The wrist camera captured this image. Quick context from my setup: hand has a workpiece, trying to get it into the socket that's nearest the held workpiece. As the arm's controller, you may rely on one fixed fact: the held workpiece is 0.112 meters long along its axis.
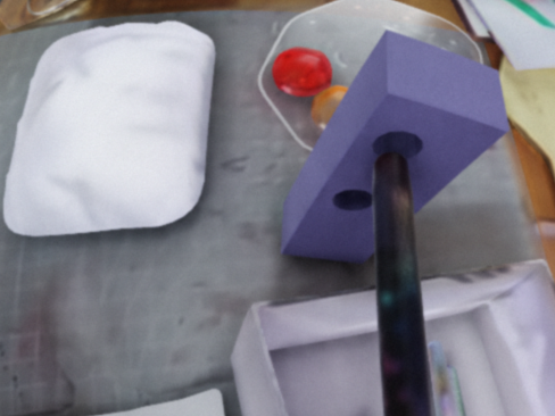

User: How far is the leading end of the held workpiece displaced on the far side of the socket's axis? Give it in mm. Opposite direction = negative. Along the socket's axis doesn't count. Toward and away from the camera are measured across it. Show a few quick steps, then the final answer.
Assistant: Leading end at [390, 157], socket at [397, 146]
Gap along the axis ≈ 0.5 mm
Pushed straight in, it lands at [390, 155]
Its miss has a component of 9.0 px farther from the camera
Scale that way ≈ 2.03 px/mm
Offset = 9.0 / 2.03 = 4.4 mm
Answer: 4.4
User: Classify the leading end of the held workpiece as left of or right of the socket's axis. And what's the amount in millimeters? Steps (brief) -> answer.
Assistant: Leading end at [390, 157], socket at [397, 146]
Gap along the axis ≈ 0.5 mm
Pushed straight in, it lands at [390, 155]
Its miss has a component of 7.6 px left
Scale that way ≈ 3.58 px/mm
Offset = 7.6 / 3.58 = 2.1 mm
Answer: left, 2.1 mm
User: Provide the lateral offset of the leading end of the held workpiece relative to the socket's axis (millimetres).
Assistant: 4.9 mm
